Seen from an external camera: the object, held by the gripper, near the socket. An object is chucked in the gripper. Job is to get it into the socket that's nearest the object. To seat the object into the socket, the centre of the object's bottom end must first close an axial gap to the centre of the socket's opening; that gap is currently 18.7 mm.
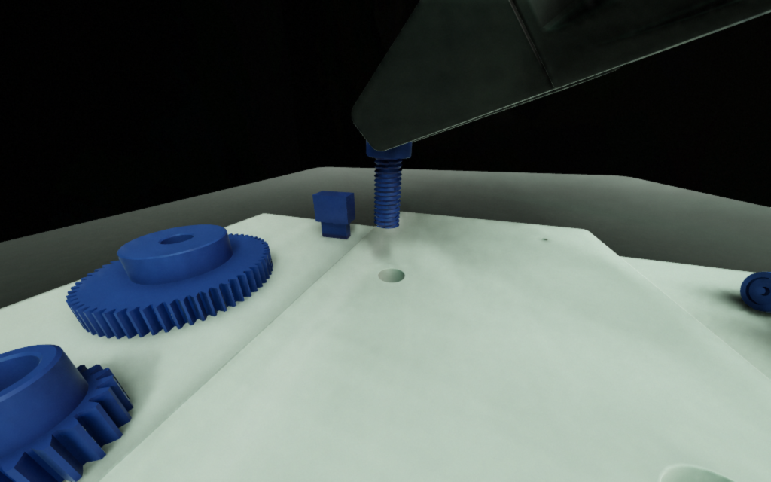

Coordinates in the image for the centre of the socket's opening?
(391, 274)
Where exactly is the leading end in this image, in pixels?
(386, 224)
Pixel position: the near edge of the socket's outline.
(391, 282)
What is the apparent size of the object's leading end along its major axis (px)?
25
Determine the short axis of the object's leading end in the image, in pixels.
9
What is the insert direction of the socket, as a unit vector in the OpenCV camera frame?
[0.00, 0.91, 0.40]
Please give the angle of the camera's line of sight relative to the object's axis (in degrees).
70
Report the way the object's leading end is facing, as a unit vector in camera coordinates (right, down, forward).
[-0.03, 0.91, 0.41]
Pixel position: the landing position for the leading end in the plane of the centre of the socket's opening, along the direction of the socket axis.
(386, 275)
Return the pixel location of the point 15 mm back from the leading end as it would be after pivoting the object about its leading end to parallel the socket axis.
(386, 174)
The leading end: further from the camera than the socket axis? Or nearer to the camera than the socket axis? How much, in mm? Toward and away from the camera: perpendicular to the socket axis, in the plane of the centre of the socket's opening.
0 mm
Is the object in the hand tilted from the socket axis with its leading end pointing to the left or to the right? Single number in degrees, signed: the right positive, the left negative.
-2
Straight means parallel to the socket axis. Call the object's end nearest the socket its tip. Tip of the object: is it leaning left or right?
Left.
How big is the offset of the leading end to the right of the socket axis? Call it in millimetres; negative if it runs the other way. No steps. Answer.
-2
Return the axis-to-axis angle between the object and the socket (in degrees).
2
